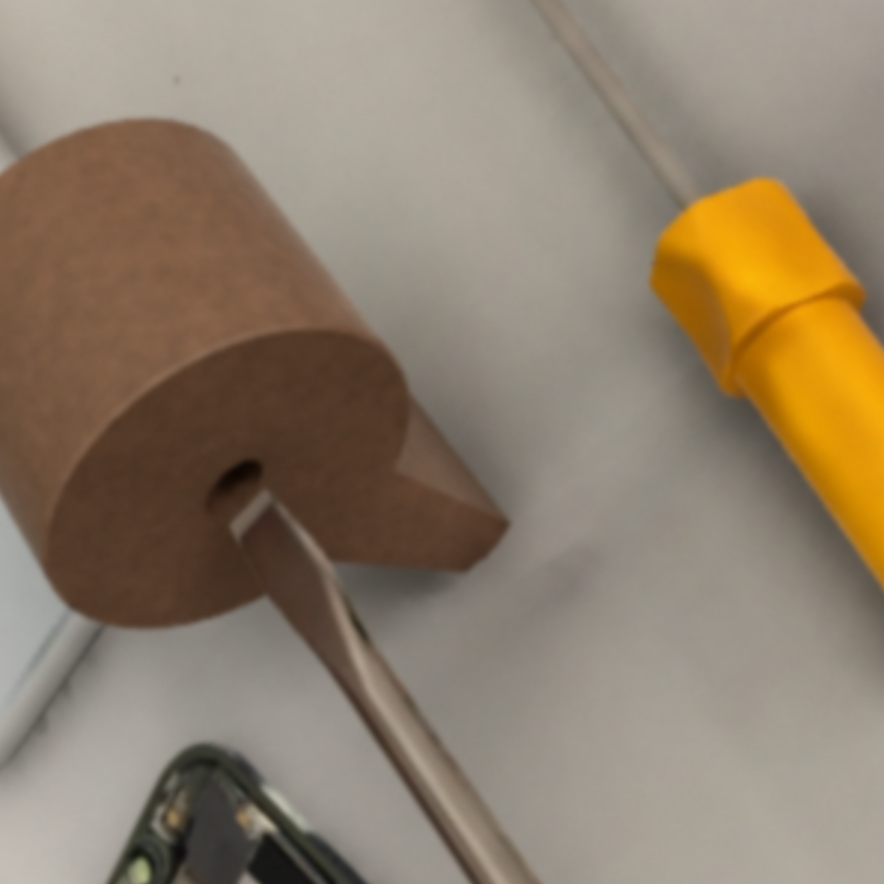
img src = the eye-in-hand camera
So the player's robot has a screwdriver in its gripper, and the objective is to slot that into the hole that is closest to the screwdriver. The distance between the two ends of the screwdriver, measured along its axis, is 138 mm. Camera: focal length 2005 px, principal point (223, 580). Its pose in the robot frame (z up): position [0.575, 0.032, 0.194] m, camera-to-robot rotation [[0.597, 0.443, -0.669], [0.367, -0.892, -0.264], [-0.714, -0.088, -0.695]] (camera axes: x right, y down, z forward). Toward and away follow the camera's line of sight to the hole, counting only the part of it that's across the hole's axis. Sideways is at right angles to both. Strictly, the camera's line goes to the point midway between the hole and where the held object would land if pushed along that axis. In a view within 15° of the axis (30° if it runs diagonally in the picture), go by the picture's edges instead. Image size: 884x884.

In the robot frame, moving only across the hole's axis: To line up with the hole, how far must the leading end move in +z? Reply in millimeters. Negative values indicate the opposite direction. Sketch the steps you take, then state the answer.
Move right ≈ -0.2 mm, along [0.27, 0.81, -0.52]
Move away from the camera ≈ 0.6 mm, along [-0.16, -0.50, -0.85]
z: -0.2 × -0.52 + 0.6 × -0.85 = -0.4 mm
Final answer: -0.4

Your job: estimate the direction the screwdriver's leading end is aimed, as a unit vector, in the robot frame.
[-0.94, 0.34, 0.05]

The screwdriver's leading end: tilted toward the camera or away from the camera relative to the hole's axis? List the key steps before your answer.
If it were straight, the screwdriver would be seen about 55° from end-on
It's seen about 58° from end-on
Its tail end leans 58 - 55 = 3° away from the camera, so its leading end points toward the camera
Final answer: toward

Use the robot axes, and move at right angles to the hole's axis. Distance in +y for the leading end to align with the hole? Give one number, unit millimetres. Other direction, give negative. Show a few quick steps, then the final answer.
Move right ≈ -0.2 mm, along [0.27, 0.81, -0.52]
Move away from the camera ≈ 0.6 mm, along [-0.16, -0.50, -0.85]
y: -0.2 × 0.81 + 0.6 × -0.5 = -0.5 mm
Final answer: -0.5

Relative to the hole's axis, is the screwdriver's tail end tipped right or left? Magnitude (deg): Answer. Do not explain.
0°

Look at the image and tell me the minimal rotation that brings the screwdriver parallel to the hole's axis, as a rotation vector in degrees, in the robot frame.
[-1, -3, 1]

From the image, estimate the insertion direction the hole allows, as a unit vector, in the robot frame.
[-0.95, 0.32, 0.00]

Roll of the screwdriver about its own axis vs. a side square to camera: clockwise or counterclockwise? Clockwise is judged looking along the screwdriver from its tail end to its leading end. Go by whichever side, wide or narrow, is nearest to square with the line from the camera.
counterclockwise
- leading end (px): (249, 507)
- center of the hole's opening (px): (233, 487)
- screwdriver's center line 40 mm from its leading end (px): (452, 806)
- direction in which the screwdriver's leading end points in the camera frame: [-0.47, -0.72, 0.50]
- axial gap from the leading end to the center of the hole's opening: 3.7 mm
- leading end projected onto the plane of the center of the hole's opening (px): (233, 483)
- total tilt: 3°
